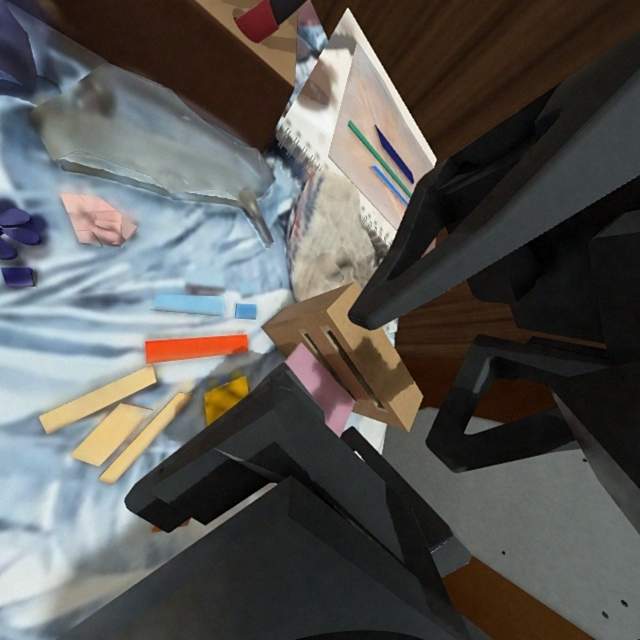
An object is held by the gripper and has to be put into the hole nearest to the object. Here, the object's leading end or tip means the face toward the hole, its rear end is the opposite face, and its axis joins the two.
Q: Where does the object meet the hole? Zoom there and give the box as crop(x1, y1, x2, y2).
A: crop(260, 310, 380, 430)
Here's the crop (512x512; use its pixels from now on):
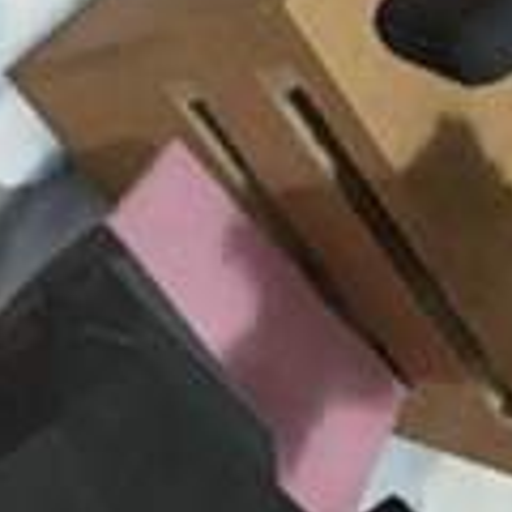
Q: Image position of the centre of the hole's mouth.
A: (302, 253)
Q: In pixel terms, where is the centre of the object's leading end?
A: (292, 269)
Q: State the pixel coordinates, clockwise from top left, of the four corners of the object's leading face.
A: (166, 142), (177, 138), (407, 386), (394, 385)
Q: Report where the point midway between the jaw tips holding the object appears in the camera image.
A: (231, 393)
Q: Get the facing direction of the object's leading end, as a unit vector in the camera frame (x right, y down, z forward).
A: [0.48, -0.62, 0.61]
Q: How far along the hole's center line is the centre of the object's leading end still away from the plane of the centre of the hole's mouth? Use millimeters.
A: 3 mm
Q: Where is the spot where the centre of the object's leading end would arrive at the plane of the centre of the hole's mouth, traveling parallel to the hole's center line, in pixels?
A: (301, 257)
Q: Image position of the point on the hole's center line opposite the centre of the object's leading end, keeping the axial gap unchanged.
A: (292, 265)
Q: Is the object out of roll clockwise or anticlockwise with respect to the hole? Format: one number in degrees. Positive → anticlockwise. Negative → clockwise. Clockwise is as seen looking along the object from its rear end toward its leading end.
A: 6
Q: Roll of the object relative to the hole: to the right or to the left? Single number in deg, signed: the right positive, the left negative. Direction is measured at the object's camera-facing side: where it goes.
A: -6
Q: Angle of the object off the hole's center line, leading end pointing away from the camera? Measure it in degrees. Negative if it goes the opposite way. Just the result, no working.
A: 5
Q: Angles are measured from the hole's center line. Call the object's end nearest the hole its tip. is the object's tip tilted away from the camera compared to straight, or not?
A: yes
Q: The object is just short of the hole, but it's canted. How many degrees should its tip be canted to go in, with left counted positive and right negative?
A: -6°
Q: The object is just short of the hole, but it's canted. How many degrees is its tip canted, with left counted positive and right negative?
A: +6°
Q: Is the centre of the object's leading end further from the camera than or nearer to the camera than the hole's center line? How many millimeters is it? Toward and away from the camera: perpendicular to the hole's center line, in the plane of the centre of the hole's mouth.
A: 2 mm further
